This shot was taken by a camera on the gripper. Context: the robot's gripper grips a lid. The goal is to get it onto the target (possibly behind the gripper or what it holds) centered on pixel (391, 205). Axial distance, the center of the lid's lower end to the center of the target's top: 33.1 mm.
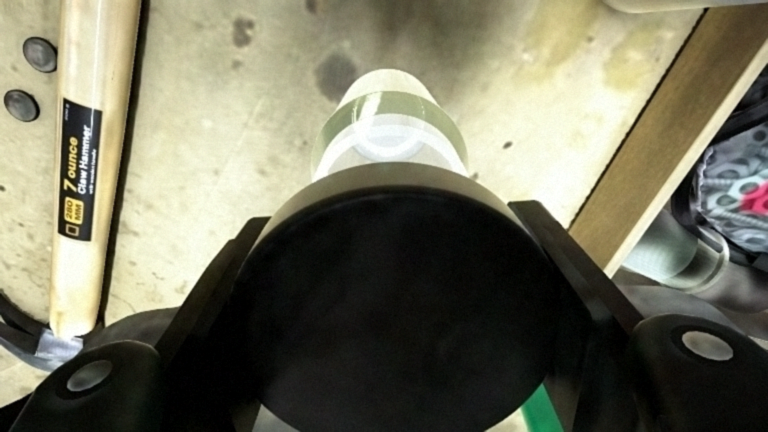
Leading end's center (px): x=393, y=299
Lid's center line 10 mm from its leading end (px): x=395, y=340
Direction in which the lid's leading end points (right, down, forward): [-0.01, -0.41, 0.91]
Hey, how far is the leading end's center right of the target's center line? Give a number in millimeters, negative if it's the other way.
0
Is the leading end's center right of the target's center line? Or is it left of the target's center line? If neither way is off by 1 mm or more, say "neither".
neither
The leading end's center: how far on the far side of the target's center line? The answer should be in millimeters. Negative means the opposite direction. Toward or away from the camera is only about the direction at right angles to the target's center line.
+3
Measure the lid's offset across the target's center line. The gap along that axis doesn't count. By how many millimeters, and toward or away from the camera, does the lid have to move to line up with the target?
3 mm toward the camera.
